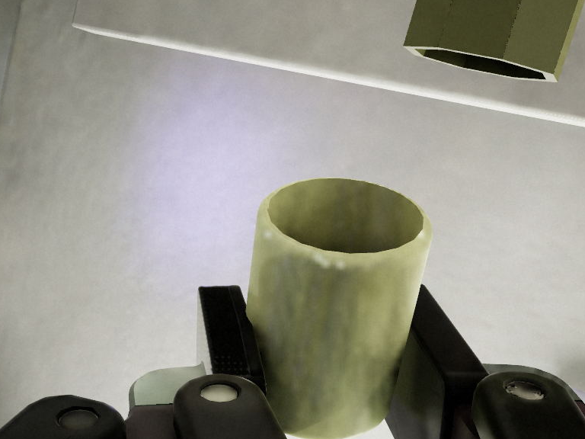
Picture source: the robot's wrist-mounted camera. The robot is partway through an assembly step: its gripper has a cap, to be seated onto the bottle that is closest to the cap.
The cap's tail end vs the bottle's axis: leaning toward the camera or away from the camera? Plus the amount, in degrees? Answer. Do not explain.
26° away
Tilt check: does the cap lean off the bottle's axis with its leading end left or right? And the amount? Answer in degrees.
6° left
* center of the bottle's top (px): (479, 64)
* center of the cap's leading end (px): (344, 213)
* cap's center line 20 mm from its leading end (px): (328, 325)
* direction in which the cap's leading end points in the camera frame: [-0.02, -0.81, -0.59]
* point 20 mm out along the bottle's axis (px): (433, 209)
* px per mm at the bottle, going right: 7.8
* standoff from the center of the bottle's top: 23.7 mm
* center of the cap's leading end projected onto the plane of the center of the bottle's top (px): (393, 47)
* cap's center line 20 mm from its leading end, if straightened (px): (306, 343)
